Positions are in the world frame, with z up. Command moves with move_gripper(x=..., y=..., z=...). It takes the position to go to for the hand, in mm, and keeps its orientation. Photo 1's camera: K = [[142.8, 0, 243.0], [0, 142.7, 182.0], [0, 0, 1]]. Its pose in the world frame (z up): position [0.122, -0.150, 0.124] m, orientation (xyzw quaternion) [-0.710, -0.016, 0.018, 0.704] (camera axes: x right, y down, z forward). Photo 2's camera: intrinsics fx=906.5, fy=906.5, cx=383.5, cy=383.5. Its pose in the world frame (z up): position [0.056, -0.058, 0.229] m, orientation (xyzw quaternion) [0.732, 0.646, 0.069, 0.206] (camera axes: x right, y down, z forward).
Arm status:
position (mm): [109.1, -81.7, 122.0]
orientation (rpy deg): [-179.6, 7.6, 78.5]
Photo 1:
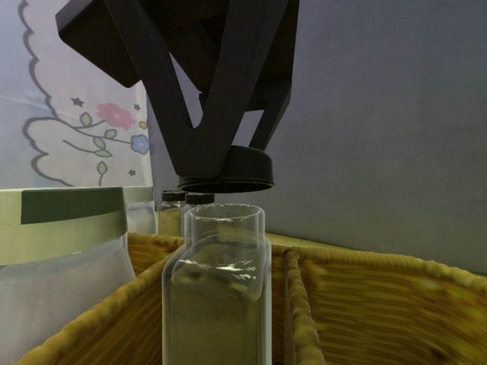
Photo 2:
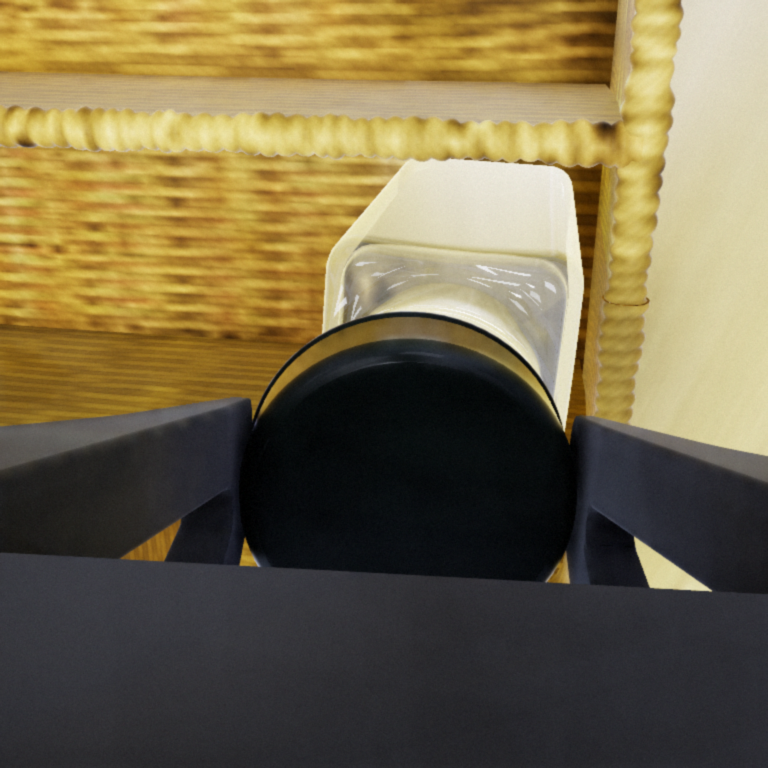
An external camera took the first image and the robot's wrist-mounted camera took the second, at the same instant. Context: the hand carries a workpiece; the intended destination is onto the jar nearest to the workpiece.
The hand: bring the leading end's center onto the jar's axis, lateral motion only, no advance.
move_gripper(x=107.6, y=-79.4, z=122.0)
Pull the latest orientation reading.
[-179.6, 7.6, 78.5]
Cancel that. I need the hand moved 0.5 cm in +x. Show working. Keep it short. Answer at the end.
Now at [109.1, -81.7, 122.0]
Move by [5.0, 0.0, 0.0]
x: 109.1 + 5.0 = 114.1
y: -81.7 + 0.0 = -81.7
z: 122.0 + 0.0 = 122.0
Answer: move_gripper(x=114.1, y=-81.7, z=122.0)
